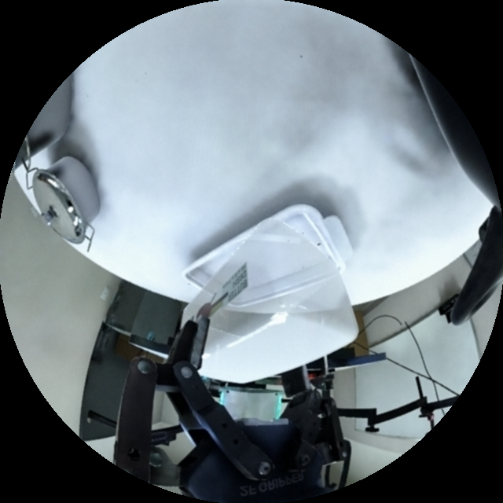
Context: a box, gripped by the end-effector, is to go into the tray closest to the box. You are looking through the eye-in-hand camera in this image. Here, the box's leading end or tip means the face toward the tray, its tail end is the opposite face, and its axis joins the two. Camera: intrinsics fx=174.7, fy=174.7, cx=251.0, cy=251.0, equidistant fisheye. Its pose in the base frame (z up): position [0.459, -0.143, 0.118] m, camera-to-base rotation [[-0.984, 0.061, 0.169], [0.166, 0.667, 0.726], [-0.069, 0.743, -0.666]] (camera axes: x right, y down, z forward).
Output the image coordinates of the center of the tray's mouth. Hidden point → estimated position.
[258, 275]
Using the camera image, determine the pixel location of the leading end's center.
[252, 298]
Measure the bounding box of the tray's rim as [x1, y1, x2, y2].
[181, 207, 344, 307]
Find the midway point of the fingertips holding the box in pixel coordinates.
[250, 332]
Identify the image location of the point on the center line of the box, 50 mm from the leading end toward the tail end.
[253, 349]
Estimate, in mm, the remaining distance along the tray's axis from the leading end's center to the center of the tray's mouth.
24.8 mm
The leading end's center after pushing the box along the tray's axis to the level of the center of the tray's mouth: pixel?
[254, 276]
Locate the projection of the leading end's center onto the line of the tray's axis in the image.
[257, 298]
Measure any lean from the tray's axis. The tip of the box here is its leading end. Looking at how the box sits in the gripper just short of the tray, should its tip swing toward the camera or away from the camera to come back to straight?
Its tip should swing 13° toward the camera.
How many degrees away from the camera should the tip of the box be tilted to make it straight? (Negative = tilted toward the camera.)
-13°
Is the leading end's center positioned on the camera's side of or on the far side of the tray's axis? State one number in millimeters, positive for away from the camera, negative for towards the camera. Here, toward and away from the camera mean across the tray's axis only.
+0.6
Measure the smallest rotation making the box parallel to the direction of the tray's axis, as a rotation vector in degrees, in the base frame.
[-12, 6, 0]
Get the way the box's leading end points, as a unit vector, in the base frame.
[0.11, 0.20, -0.97]
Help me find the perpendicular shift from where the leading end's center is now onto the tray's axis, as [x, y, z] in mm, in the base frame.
[-4.4, 0.1, 0.0]
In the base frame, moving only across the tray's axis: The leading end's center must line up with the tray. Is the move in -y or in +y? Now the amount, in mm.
+y, 0.1 mm
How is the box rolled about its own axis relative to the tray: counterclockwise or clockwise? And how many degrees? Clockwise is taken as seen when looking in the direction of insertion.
counterclockwise, 13 degrees
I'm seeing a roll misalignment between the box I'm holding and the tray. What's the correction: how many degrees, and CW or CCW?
13° CW
